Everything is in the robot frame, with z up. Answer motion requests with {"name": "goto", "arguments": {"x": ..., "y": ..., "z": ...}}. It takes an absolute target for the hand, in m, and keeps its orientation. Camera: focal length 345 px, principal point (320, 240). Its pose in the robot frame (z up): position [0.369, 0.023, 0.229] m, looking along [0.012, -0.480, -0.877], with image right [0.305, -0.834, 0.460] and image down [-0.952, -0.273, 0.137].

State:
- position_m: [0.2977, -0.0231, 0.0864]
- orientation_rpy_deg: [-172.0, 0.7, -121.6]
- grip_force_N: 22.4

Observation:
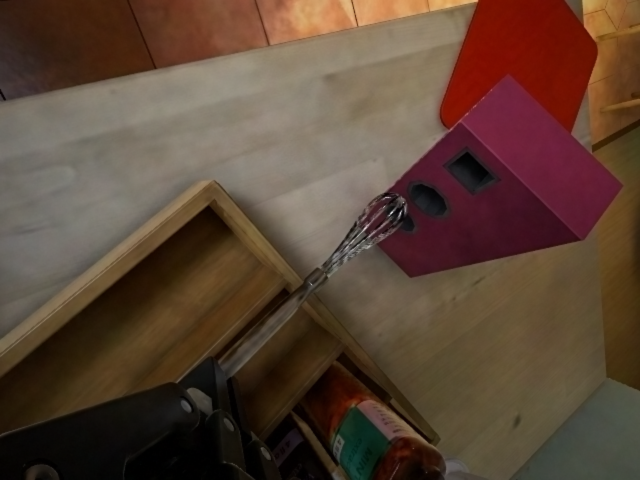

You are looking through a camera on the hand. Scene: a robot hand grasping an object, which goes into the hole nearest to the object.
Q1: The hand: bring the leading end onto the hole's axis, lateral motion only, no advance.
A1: {"name": "goto", "arguments": {"x": 0.2921, "y": -0.0325, "z": 0.0883}}

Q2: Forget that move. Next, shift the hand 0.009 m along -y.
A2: {"name": "goto", "arguments": {"x": 0.2977, "y": -0.0321, "z": 0.0864}}

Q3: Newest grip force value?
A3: 22.4 N
